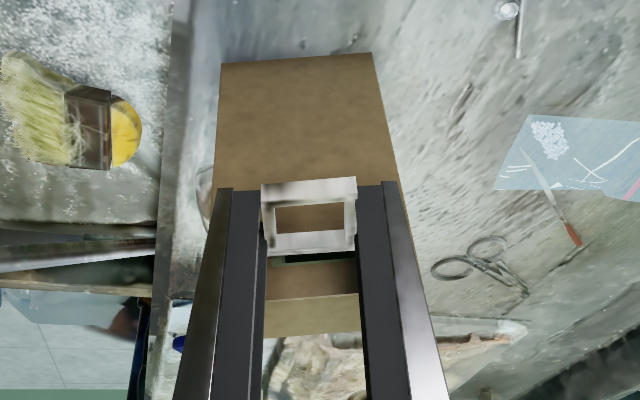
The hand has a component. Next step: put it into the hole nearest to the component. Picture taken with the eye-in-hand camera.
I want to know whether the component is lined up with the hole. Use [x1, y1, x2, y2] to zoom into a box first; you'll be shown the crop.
[160, 90, 430, 360]
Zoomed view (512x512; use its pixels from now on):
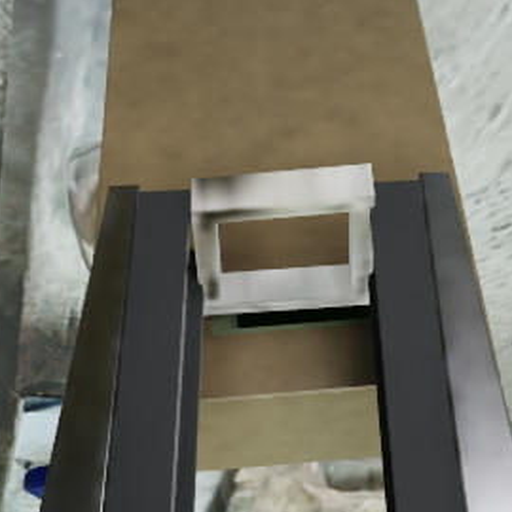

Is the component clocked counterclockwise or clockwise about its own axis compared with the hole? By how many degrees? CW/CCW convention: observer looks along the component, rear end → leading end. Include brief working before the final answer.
Across its leading end, its midline runs from [202, 300] to [370, 289]
Matched to the hole, that would run from [202, 302] to [369, 287]
So it's rolled about 1° clockwise
=> clockwise, 1°

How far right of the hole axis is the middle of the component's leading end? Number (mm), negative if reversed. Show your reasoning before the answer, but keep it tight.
Leading end at [286, 295], hole at [326, 296]
Gap along the axis ≈ 2.0 mm
Pushed straight in, it lands at [286, 301]
Its miss has a component of 39.8 px left
Scale that way ≈ 5.96 px/mm
Offset = 39.8 / 5.96 = 6.7 mm
=> -6.7

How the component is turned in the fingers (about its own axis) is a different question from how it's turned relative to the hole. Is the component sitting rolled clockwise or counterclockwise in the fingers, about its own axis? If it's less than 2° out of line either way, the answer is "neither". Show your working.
Across its leading end, its midline runs from [202, 300] to [370, 289]
Square in the fingers, that would run from [202, 299] to [370, 290]
So it's rolled about 1° counterclockwise
=> neither

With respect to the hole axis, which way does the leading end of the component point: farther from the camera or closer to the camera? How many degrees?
0°

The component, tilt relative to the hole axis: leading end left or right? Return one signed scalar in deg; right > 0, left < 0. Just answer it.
1
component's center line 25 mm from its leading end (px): [274, 200]
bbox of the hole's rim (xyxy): [230, 264, 425, 329]
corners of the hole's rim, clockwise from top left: [230, 279], [417, 264], [425, 313], [231, 329]
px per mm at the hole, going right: 6.0
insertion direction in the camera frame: [0.04, 0.62, 0.79]
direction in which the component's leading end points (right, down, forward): [0.05, 0.62, 0.78]
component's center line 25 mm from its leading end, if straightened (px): [277, 201]
